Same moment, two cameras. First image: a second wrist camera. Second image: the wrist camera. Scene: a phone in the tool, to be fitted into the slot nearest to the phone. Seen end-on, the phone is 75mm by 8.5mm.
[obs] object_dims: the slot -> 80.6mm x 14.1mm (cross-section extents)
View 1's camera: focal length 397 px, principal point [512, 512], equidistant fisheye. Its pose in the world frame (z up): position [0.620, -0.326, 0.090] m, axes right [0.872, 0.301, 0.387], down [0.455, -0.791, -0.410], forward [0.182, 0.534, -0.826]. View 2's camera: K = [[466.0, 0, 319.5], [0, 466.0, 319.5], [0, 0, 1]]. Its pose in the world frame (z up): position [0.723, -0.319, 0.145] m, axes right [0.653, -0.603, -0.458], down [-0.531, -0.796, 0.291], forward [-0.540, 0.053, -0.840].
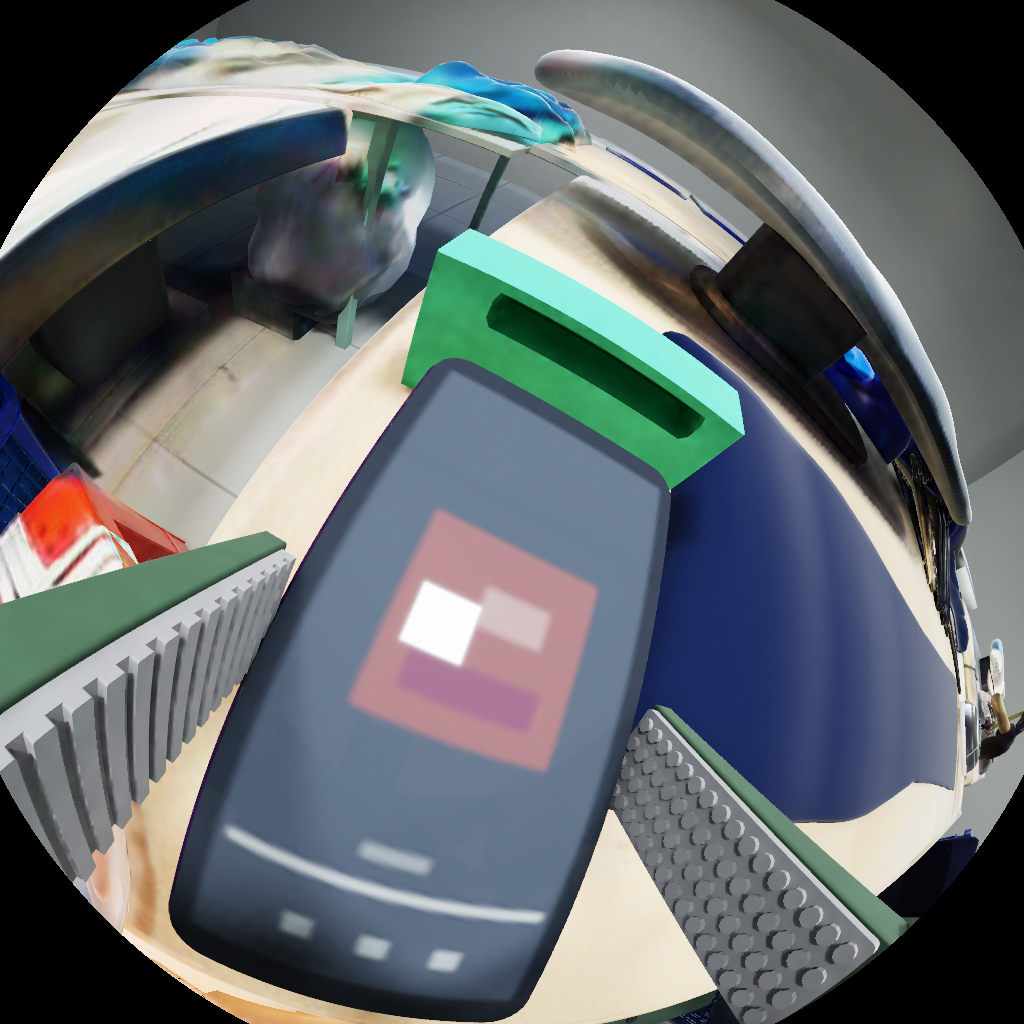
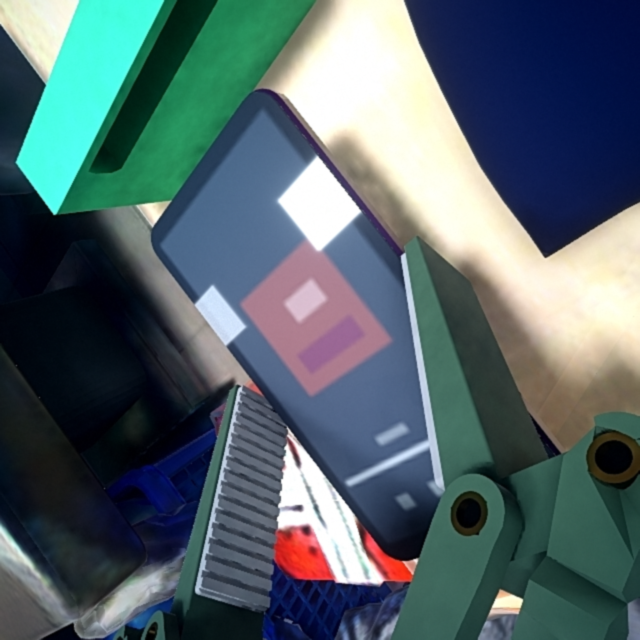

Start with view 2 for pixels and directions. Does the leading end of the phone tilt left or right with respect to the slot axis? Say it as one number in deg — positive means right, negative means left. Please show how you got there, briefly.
Leading end at [199, 166]
50 mm back along its center line: [291, 284]
If it were straight, that would be at [289, 285]
The difference has a component of 1.6 px right
At about 3.05 px/mm, that's 1.6 / 3.05 = 0.5 mm
Its tail end leans asin(0.5 / 50) = 1° that way, so its leading end points left
Final answer: -1

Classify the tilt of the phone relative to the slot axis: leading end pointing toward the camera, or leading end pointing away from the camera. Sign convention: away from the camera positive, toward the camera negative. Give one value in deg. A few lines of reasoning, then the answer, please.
Leading end at [199, 166]
50 mm back along its center line: [291, 284]
If it were straight, that would be at [289, 285]
The difference has a component of 0.4 px away from the camera
At about 0.46 px/mm, that's 0.4 / 0.46 = 0.9 mm
Its tail end leans asin(0.9 / 50) = 1° that way, so its leading end points toward the camera
Final answer: -1

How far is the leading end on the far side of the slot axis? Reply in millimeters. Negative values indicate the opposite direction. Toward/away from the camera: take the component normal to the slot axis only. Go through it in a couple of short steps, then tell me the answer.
View 2: leading end at [199, 166], slot at [151, 86]
View 1: leading end at [562, 420], slot at [600, 368]
Let g be the gap along the axis, d the offset away from view 2's camera, and s the offset to the right in view 2
s ≈ -3.2 mm
In view 2 it looks 26.4 mm out along the axis: 0.82 g + 0.57 d + 0.01 s = 26.4
In view 1 it looks -6.3 mm across the axis (right is positive): -0.8 d + 0.6 s = -6.3
Solving: g = 28.4 mm, d = 5.5 mm
Final answer: 5.5
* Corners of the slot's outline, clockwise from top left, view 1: [497, 290], [708, 420], [682, 442], [482, 324]
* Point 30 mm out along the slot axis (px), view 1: [584, 428]
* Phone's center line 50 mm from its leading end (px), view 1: [504, 583]
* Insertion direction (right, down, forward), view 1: [0.30, -0.79, 0.53]
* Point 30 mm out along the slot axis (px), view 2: [205, 158]
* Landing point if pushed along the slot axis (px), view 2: [150, 100]
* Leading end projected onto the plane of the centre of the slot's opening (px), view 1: [581, 365]
